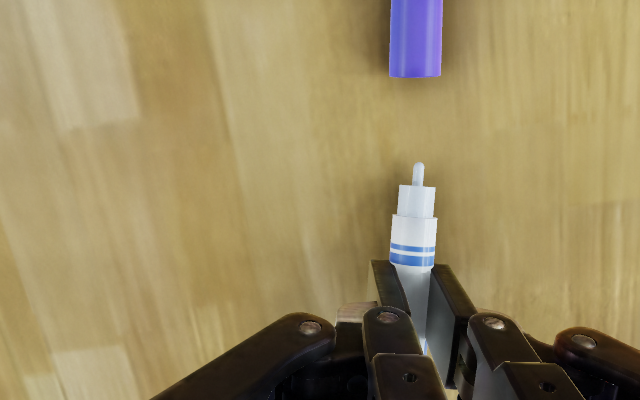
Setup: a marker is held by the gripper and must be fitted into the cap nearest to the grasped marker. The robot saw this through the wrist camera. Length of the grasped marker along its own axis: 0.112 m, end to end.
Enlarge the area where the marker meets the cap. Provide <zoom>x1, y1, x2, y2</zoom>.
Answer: <zoom>230, 0, 570, 340</zoom>
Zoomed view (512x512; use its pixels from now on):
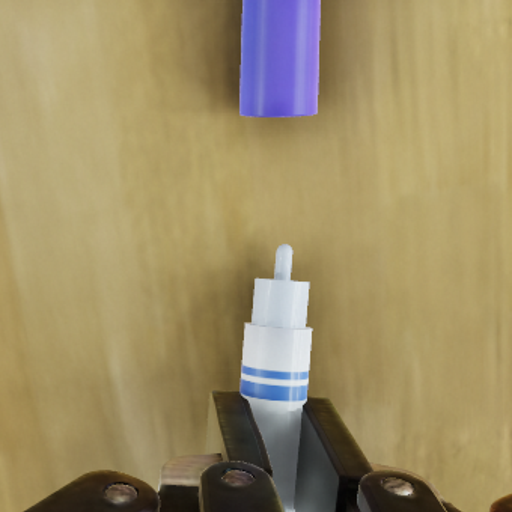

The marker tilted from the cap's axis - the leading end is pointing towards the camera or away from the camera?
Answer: Away

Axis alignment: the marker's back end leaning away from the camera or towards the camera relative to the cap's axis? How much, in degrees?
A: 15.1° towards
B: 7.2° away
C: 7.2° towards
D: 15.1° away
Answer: A

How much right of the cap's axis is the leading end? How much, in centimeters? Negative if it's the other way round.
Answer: 0.22

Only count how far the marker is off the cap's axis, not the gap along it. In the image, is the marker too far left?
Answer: No

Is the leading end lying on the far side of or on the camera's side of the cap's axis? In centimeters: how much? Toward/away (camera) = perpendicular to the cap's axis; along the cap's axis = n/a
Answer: Can't tell exactly from this view: somewhere between 0.80 cm to the camera's side and 1.10 cm to the far side. I'd look again from closer, or from another side.

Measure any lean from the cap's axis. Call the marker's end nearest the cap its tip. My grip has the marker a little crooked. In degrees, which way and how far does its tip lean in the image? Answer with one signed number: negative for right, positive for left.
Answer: -2.8°

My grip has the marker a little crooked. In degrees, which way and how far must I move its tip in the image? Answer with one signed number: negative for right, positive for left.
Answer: 2.8°
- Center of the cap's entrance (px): [277, 114]
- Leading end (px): [285, 244]
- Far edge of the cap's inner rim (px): [278, 112]
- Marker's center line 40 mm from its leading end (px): [270, 431]
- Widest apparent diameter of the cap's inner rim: 65 px
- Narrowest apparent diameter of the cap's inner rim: 4 px
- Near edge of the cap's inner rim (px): [277, 116]
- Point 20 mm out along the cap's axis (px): [275, 214]
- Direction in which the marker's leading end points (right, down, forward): [0.07, -1.00, -0.05]
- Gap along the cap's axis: 2.69 cm
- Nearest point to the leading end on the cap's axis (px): [274, 247]
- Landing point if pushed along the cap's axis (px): [289, 113]
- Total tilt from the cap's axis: 15.3°
